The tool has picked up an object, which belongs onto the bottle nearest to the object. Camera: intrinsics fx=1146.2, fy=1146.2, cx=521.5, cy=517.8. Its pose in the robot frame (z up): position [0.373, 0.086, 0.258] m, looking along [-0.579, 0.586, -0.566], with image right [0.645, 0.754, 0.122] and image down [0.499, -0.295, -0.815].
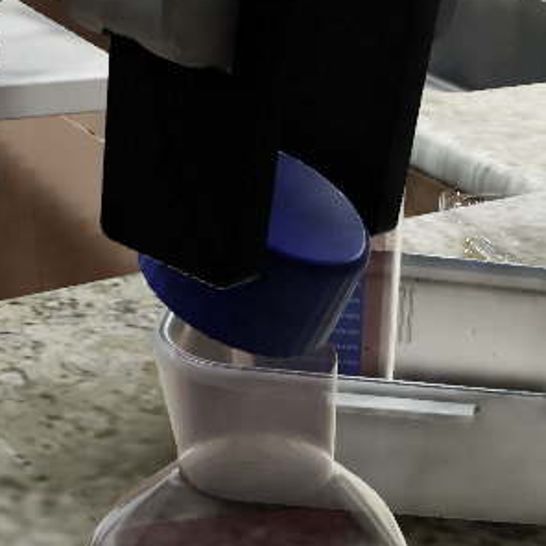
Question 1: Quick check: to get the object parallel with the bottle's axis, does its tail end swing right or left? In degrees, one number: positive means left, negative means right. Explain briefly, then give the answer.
Lower end at (238, 286)
10 mm back along its center line: (263, 235)
If it were straight, that would be at (237, 223)
The difference has a component of 26.5 px right
At about 6.94 px/mm, that's 26.5 / 6.94 = 3.8 mm
Its tail end leans asin(3.8 / 10) = 22° that way, so its lower end points left
Answer: 22
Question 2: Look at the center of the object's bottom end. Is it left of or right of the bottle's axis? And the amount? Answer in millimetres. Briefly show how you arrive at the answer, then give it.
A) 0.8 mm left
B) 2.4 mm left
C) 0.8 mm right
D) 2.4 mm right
Lower end at (238, 286), bottle at (255, 352)
Gap along the axis ≈ 10.6 mm
Pushed straight on, it lands at (239, 348)
Its miss has a component of 15.9 px left
Scale that way ≈ 6.49 px/mm
Offset = 15.9 / 6.49 = 2.4 mm
Answer: B
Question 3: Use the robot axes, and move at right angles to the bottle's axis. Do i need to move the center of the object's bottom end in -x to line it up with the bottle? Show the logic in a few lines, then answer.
Move right ≈ 2.4 mm, along [0.49, 0.87, 0.00]
Move away from the camera ≈ -1.2 mm, along [-0.87, 0.49, 0.00]
x: 2.4 × 0.49 + -1.2 × -0.87 = 2.2 mm
Answer: No
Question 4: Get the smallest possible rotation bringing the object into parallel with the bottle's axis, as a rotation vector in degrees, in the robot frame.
[14, -20, 0]
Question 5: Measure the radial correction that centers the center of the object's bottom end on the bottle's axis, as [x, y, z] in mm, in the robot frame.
[2.2, 1.6, 0.0]
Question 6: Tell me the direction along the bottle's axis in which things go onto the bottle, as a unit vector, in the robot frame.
[0.00, 0.00, -1.00]
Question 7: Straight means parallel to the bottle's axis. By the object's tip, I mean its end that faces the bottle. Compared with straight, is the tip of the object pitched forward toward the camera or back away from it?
The tip is pitched back away from the camera.
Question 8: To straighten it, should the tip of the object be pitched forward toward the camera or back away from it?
The tip should be pitched forward toward the camera.
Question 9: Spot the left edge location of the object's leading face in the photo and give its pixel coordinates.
(137, 249)
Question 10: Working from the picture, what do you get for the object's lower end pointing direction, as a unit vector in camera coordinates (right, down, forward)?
[-0.52, 0.64, 0.57]
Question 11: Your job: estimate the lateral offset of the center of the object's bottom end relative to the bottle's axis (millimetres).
2.7 mm
